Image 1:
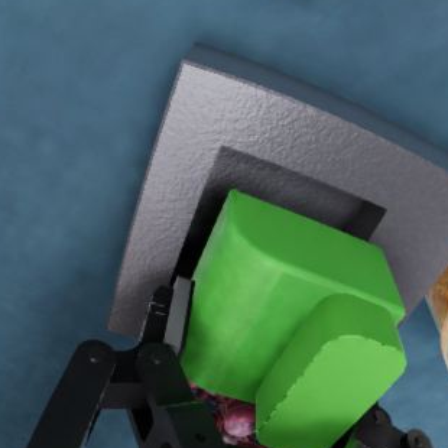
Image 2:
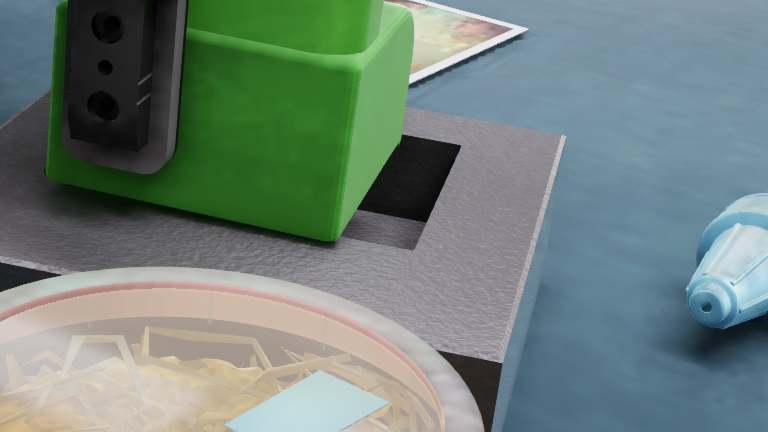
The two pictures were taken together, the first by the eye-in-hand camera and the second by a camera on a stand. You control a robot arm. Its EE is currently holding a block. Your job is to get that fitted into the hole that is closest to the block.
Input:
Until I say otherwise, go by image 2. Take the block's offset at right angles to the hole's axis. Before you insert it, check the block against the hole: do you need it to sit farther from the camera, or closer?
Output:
Farther

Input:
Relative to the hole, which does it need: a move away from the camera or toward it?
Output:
away

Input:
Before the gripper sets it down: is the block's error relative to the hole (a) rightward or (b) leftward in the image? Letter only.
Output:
b

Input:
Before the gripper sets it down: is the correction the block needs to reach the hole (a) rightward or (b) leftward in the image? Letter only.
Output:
a

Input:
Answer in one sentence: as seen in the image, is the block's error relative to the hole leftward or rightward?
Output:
Its error is leftward.
